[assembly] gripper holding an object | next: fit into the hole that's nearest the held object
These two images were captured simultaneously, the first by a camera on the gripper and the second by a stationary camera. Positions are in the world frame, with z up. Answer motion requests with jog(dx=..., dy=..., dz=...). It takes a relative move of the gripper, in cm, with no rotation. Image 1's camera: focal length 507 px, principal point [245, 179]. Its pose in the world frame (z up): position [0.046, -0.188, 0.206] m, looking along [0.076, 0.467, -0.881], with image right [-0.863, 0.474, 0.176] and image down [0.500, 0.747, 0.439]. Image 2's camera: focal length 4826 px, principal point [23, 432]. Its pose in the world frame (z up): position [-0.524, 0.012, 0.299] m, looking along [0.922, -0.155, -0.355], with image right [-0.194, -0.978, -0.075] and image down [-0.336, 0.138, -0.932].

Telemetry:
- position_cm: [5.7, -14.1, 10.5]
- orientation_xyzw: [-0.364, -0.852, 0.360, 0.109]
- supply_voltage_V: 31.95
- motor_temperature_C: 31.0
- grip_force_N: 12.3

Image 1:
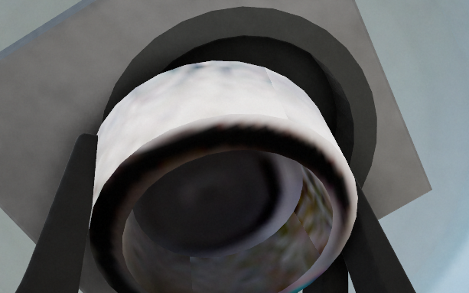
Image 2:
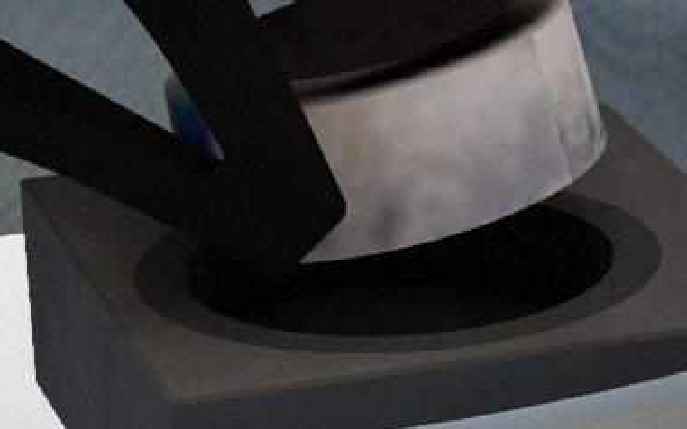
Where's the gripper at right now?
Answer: [5.7, -14.1, 10.5]
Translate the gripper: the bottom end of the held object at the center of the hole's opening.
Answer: jog(dx=-0.8, dy=0.3, dz=-0.8)
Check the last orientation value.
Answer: [-0.364, -0.852, 0.360, 0.109]
